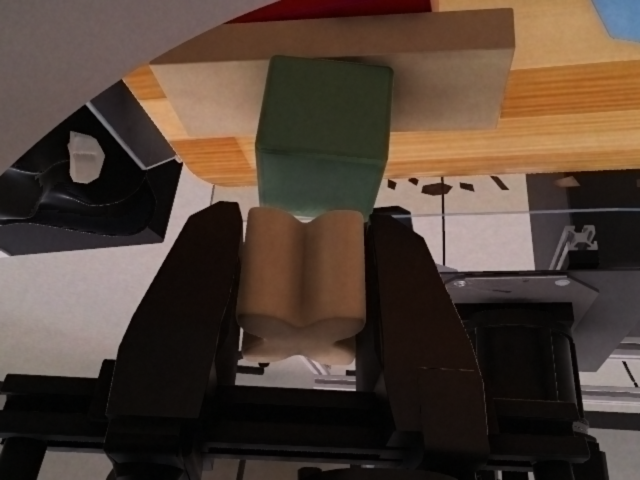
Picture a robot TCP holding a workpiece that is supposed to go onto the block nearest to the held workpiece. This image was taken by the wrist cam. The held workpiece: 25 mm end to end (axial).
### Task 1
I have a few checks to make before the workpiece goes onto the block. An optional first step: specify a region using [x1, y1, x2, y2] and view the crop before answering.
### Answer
[160, 80, 500, 420]
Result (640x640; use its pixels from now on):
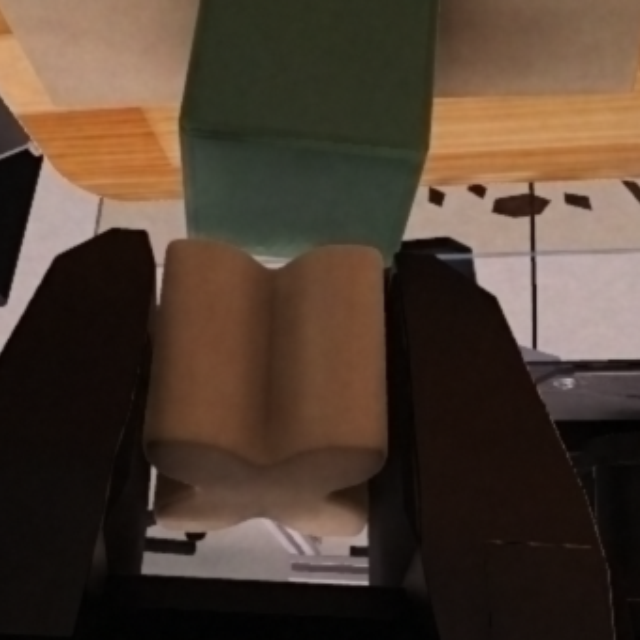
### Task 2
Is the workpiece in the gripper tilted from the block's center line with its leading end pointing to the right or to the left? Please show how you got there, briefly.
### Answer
Leading end at [271, 299]
20 mm back along its center line: [264, 450]
If it were straight, that would be at [253, 459]
The difference has a component of 10.4 px to the right
At about 9.09 px/mm, that's 10.4 / 9.09 = 1.1 mm
Its tail end leans asin(1.1 / 20) = 3° that way, so its leading end points to the left
=> Left
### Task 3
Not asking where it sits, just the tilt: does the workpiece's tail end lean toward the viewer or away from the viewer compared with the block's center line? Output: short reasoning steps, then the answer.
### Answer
If it were straight, the workpiece would be seen about 63° from end-on
It's seen about 56° from end-on
Its tail end leans 63 - 56 = 7° toward the viewer, so its leading end points away from the viewer
=> Toward
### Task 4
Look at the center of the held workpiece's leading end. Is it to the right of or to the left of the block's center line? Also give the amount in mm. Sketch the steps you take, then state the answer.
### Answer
Leading end at [271, 299], block at [294, 209]
Gap along the axis ≈ 13.2 mm
Pushed straight on, it lands at [282, 207]
Its miss has a component of 12.6 px to the left
Scale that way ≈ 7.93 px/mm
Offset = 12.6 / 7.93 = 1.6 mm
=> 1.6 mm left
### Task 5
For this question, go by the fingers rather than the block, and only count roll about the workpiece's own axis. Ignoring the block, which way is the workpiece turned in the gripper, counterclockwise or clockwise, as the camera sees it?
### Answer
It's turned counterclockwise in the gripper.
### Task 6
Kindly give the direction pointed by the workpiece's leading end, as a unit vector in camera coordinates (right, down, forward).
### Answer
[0.02, -0.83, 0.56]
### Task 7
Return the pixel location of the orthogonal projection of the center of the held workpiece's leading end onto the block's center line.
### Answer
[284, 301]
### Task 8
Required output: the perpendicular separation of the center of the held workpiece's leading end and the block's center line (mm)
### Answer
1.6
